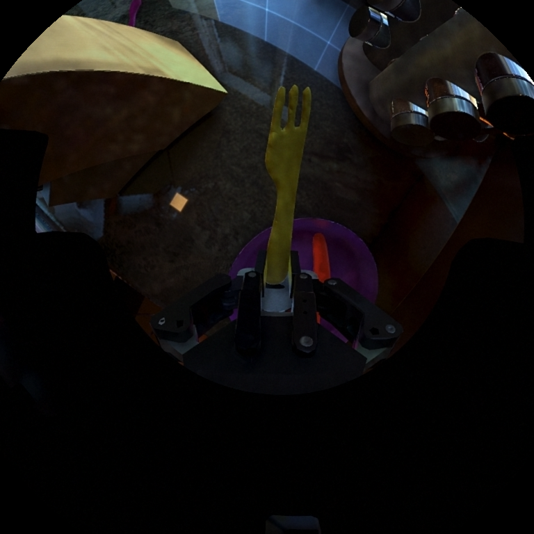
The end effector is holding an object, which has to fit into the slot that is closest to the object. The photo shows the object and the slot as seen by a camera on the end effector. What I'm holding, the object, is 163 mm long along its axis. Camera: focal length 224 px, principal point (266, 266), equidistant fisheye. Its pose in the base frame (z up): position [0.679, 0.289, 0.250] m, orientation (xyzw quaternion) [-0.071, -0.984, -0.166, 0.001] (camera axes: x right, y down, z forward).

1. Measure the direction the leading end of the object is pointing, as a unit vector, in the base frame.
[0.16, 0.89, -0.44]
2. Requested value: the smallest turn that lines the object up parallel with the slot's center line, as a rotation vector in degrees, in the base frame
[-1, -3, -6]
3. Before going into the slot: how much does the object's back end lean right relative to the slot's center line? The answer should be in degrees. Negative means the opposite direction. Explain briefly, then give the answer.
Leading end at (273, 283)
50 mm back along its center line: (278, 241)
If it were straight, that would be at (285, 242)
The difference has a component of 6.9 px left
At about 1.29 px/mm, that's 6.9 / 1.29 = 5.3 mm
Its back end leans asin(5.3 / 50) = 6° that way, so its leading end points right
Answer: -6
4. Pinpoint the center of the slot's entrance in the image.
(272, 286)
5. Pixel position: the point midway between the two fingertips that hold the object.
(277, 261)
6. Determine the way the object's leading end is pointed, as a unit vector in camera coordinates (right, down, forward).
[-0.05, 0.71, 0.71]
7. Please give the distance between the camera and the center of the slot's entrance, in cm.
21.0 cm
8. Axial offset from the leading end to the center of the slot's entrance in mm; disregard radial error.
3.1 mm
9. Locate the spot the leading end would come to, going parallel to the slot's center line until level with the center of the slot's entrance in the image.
(273, 285)
